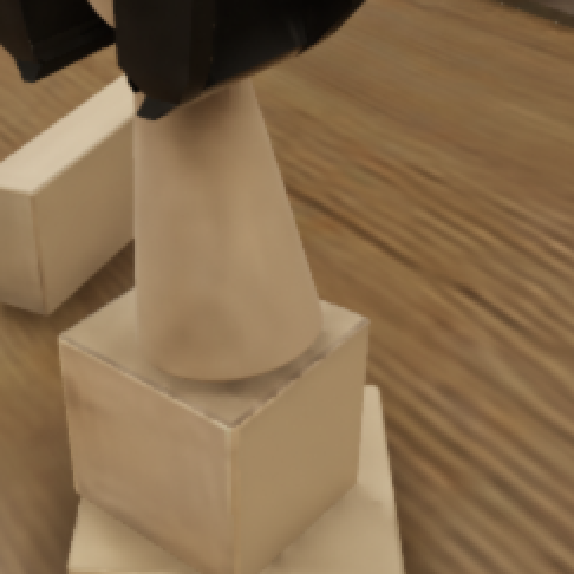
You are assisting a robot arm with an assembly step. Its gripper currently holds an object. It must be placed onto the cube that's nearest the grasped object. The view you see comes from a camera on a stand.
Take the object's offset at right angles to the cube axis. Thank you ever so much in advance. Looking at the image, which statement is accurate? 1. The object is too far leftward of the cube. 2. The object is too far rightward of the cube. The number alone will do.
2
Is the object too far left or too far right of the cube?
right
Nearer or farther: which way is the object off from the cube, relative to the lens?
Nearer
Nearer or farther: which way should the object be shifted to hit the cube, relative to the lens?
Farther
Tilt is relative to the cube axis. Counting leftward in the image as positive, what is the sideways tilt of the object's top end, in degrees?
6°
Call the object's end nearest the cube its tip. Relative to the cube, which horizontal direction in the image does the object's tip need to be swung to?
Left
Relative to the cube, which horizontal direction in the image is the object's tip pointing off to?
Right
